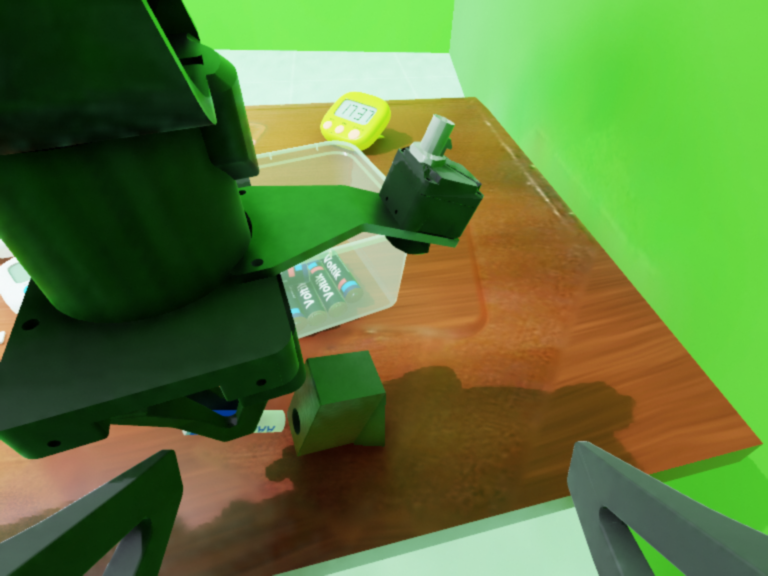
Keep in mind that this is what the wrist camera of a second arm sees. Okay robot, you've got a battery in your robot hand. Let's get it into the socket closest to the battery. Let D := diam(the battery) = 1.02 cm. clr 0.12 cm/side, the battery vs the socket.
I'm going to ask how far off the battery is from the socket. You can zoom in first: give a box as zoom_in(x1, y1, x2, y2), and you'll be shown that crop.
zoom_in(240, 370, 340, 470)
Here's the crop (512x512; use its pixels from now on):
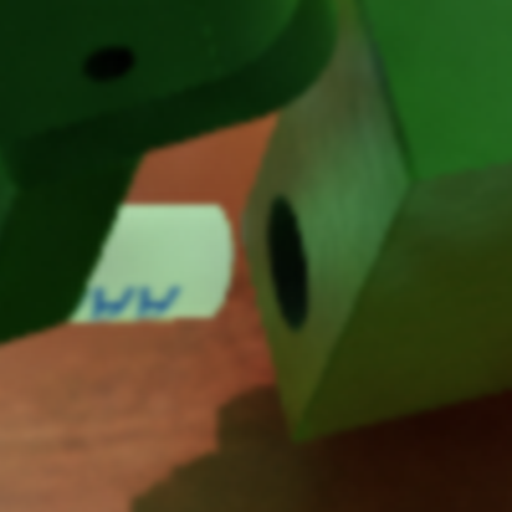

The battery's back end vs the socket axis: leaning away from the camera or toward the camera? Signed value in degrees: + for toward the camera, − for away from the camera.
+10

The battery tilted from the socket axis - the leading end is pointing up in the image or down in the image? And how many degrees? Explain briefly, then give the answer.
Leading end at x=214, y=260
10 mm back along its center line: x=113, y=262
If it were straight, that would be at x=109, y=281
The difference has a component of 18.3 px up in the image
At about 11.06 px/mm, that's 18.3 / 11.06 = 1.7 mm
Its back end leans asin(1.7 / 10) = 10° that way, so its leading end points down in the image
Answer: down, 10°

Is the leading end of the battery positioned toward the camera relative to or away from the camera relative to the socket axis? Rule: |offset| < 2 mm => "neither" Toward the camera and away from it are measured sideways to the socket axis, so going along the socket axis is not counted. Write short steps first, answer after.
Leading end at x=214, y=260, socket at x=287, y=263
Gap along the axis ≈ 5.7 mm
Pushed straight in, it lands at x=272, y=248
Its miss has a component of 12.7 px away from the camera
Scale that way ≈ 2.82 px/mm
Offset = 12.7 / 2.82 = 4.5 mm
Answer: away

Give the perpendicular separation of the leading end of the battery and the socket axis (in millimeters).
4.8 mm
